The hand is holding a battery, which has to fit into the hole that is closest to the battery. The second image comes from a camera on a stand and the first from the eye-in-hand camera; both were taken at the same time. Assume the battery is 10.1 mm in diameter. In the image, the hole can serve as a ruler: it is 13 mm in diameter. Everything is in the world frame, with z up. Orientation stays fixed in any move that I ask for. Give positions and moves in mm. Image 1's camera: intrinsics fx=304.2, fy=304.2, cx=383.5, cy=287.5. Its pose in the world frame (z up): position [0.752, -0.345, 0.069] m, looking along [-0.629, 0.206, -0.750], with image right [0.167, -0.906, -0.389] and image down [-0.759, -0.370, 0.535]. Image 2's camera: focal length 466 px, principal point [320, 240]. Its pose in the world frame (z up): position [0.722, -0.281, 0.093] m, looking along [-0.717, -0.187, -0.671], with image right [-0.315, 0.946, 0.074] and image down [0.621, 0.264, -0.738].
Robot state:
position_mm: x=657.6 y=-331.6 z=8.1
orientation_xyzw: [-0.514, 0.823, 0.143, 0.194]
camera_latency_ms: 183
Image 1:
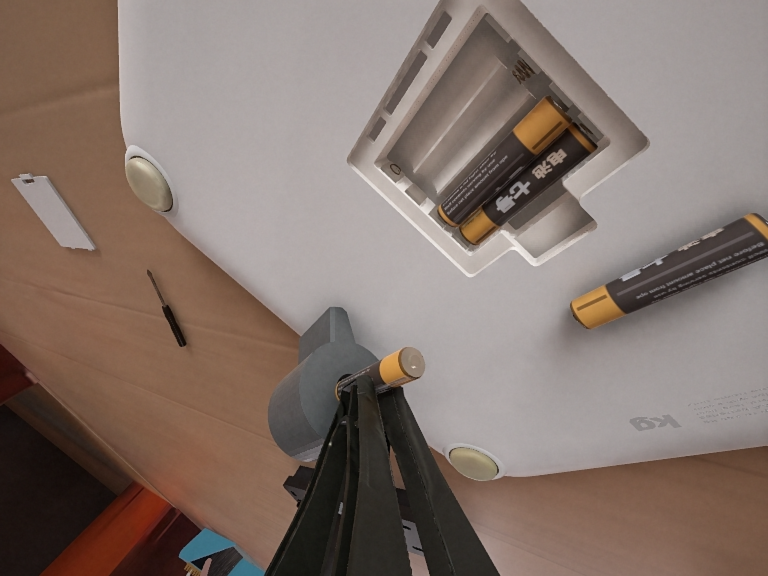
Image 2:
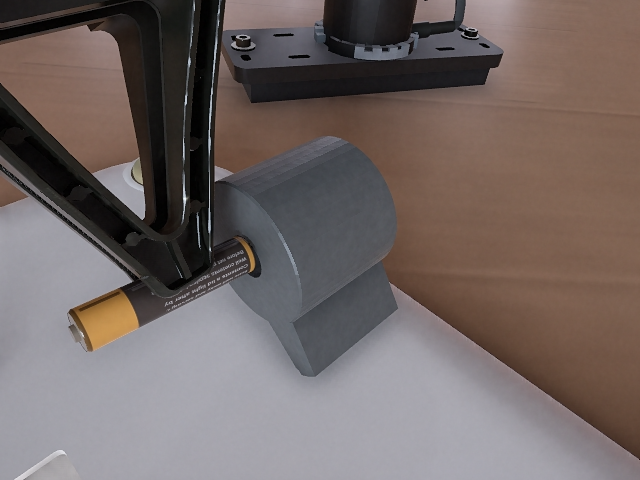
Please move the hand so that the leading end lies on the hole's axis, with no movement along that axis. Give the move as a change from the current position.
x=-0.6 y=-1.2 z=-3.2
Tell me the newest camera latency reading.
183 ms
